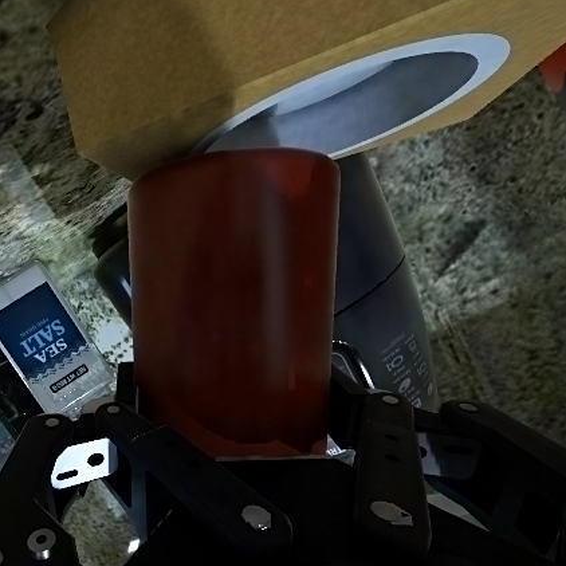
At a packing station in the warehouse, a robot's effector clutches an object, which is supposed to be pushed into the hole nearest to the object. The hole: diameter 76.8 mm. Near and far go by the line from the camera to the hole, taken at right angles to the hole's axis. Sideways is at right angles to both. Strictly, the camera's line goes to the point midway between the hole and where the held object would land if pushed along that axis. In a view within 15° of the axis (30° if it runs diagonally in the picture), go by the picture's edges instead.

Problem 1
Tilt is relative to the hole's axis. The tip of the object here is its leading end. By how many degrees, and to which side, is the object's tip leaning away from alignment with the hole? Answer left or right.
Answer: 9.3 degrees, right
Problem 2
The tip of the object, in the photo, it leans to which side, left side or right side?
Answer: right
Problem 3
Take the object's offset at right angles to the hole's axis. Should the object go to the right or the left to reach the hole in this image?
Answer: The right
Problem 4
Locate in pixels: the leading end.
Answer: (226, 178)
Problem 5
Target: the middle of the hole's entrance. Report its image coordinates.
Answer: (317, 131)
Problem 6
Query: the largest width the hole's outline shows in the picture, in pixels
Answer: 297 px
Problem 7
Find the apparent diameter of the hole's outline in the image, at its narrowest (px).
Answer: 69 px
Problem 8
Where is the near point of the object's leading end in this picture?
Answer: (209, 148)
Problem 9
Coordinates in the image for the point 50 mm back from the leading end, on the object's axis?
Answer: (226, 318)
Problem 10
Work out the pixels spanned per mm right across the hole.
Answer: 3.6
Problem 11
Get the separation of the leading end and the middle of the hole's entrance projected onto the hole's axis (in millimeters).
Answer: 5.7 mm
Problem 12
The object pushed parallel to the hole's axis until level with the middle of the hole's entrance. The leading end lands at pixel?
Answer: (223, 162)
